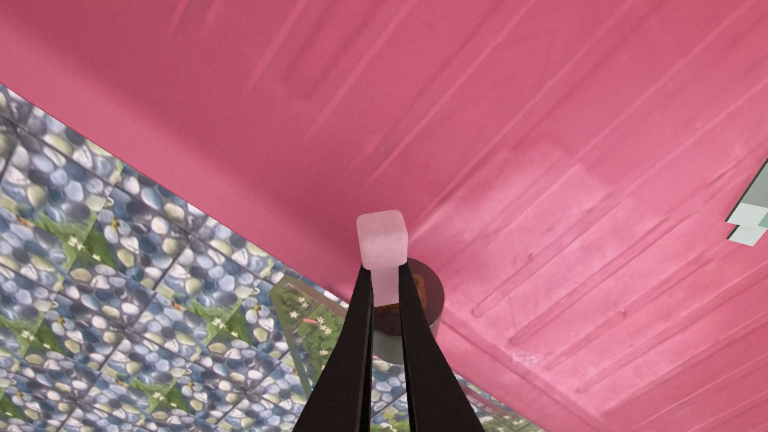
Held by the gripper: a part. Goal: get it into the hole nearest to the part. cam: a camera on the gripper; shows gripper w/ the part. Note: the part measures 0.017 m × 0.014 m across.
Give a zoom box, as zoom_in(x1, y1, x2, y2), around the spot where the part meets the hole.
zoom_in(300, 200, 470, 370)
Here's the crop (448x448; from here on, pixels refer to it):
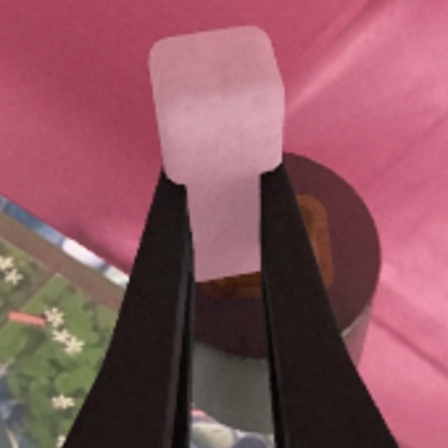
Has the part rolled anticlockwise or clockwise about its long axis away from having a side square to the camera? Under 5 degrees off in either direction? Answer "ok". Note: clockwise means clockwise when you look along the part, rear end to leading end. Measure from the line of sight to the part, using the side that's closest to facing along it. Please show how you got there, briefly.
Across its leading end, its midline runs from (180, 253) to (270, 237)
Square to the camera, that would run from (179, 248) to (270, 242)
So it's rolled about 7° anticlockwise
=> Anticlockwise
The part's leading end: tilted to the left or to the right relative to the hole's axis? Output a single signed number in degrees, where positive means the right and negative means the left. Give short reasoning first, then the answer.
Leading end at (225, 245)
50 mm back along its center line: (214, 60)
If it were straight, that would be at (212, 58)
The difference has a component of 1.3 px to the right
At about 7.62 px/mm, that's 1.3 / 7.62 = 0.2 mm
Its rear end leans asin(0.2 / 50) = 0° that way
=> 0
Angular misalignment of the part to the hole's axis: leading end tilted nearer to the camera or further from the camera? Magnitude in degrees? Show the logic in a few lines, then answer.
If it were straight, the part would be seen about 28° from end-on
It's seen about 28° from end-on
Its rear end leans 28 - 28 = 0°
=> 0 degrees
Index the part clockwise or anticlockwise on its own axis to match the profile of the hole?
Clockwise
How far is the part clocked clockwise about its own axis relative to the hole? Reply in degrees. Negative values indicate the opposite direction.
-9
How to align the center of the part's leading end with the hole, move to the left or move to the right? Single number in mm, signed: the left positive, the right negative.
-6.8
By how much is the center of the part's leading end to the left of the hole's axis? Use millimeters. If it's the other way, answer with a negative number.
+6.8
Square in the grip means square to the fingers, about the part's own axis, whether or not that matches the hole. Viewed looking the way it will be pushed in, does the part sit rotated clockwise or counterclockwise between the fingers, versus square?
counterclockwise
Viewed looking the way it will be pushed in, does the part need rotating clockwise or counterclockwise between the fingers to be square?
clockwise
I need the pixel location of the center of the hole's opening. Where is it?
(263, 244)
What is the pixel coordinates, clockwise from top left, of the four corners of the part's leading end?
(175, 220), (262, 205), (278, 271), (185, 287)
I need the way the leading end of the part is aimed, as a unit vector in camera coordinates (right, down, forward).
[0.03, 0.67, 0.74]
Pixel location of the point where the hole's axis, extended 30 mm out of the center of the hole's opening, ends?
(264, 147)
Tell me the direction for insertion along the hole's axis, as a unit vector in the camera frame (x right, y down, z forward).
[0.04, 0.67, 0.74]
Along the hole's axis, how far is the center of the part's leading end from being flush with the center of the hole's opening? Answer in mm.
1.3 mm
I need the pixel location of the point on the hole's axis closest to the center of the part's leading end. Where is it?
(263, 241)
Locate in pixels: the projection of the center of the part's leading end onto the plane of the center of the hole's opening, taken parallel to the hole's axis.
(225, 248)
